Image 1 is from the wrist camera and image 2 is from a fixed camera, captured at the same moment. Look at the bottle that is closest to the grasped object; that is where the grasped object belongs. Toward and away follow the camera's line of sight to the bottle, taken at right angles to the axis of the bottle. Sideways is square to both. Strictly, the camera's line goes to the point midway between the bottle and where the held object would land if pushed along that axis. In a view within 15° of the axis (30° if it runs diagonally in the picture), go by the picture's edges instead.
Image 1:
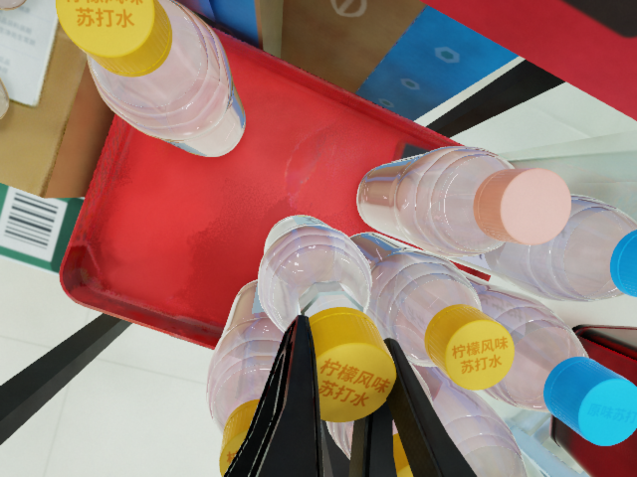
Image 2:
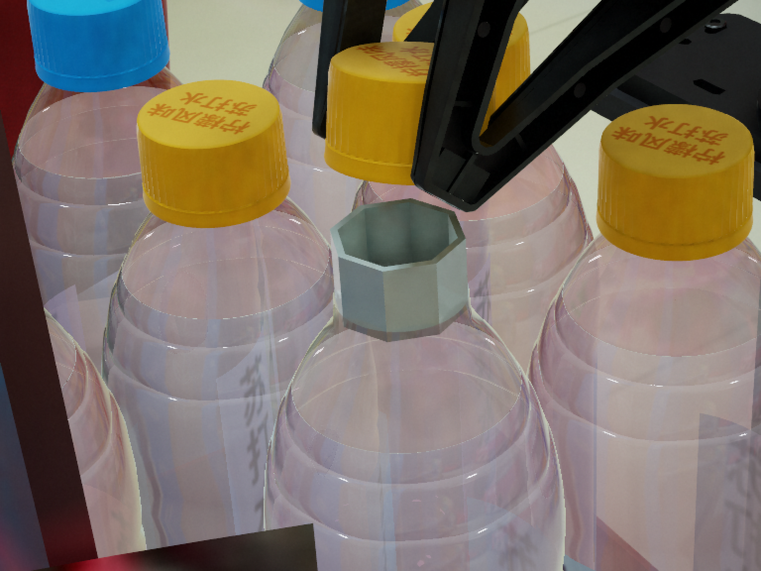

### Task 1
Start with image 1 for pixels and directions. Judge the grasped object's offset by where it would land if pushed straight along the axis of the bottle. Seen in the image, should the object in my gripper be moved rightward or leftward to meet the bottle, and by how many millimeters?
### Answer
Rightward, 2.4 mm

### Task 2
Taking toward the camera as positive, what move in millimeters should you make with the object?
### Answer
2.6 mm

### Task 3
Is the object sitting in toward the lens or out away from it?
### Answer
out

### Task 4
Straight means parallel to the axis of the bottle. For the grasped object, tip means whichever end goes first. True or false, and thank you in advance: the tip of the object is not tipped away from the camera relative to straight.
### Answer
True

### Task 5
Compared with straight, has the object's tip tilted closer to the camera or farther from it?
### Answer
Closer to the camera.

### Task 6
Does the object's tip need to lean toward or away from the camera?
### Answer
It needs to lean away from the camera.
